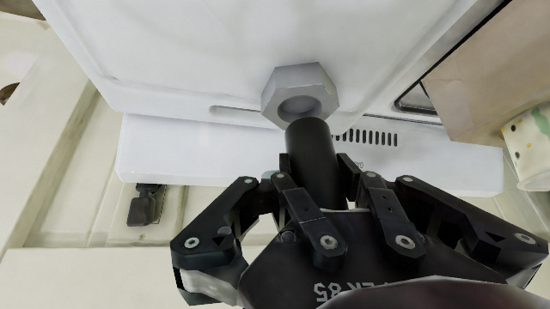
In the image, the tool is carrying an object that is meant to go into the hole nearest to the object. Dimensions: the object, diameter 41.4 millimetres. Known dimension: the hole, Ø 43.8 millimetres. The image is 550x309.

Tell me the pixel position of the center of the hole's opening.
[299, 110]

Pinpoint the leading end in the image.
[306, 133]

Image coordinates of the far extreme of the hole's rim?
[300, 123]

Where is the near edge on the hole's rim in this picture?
[297, 95]

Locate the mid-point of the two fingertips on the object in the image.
[310, 163]

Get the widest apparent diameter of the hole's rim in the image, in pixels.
46 px

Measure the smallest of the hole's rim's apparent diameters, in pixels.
28 px

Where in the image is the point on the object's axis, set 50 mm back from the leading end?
[314, 178]

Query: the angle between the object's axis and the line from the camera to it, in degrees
44 deg

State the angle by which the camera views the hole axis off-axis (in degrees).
53 deg

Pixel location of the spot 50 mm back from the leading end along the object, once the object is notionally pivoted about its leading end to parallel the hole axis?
[312, 186]

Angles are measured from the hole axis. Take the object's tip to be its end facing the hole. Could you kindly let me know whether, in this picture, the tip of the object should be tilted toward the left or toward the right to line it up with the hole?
The tip should be tilted toward the right.

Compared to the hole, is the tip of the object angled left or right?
Left.

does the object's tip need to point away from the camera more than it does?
no

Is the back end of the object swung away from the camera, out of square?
No
